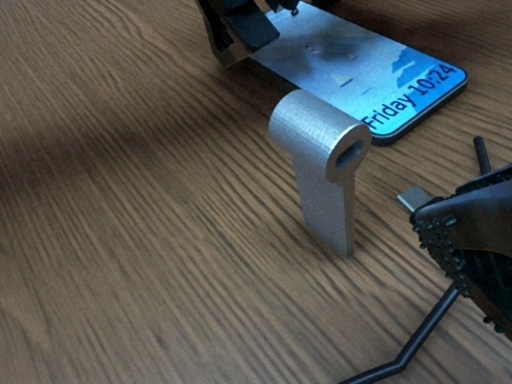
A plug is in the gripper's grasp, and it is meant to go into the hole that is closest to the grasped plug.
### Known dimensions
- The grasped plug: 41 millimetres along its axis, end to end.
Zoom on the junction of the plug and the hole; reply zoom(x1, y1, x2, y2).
zoom(280, 100, 440, 260)
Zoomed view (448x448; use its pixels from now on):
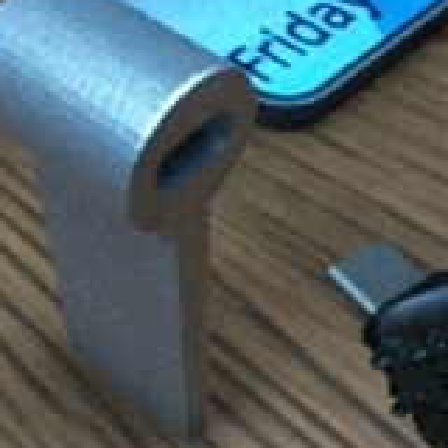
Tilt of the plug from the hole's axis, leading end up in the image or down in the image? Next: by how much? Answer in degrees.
Up, 8°
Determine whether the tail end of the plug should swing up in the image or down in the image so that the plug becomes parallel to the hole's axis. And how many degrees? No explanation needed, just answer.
Up, 8°
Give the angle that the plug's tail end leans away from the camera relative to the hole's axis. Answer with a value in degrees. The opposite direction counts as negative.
-7
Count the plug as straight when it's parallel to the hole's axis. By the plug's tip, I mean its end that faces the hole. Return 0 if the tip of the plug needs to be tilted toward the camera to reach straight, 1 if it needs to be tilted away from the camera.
0
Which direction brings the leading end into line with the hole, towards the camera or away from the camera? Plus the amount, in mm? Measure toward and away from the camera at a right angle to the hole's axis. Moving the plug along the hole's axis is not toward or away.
Away, 0.2 mm
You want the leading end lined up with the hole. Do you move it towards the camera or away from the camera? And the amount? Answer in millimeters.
Away, 0.2 mm
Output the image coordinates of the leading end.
x=354, y=258
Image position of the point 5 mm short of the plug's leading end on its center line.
x=388, y=289
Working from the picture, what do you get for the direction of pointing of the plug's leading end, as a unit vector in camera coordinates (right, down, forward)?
[-0.47, -0.62, 0.63]
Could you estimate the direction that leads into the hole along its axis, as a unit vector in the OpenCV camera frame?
[-0.62, -0.53, 0.58]
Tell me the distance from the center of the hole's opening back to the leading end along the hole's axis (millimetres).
22.8 mm
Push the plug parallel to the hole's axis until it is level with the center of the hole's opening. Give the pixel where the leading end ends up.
x=191, y=154
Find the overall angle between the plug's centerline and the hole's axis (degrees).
11°
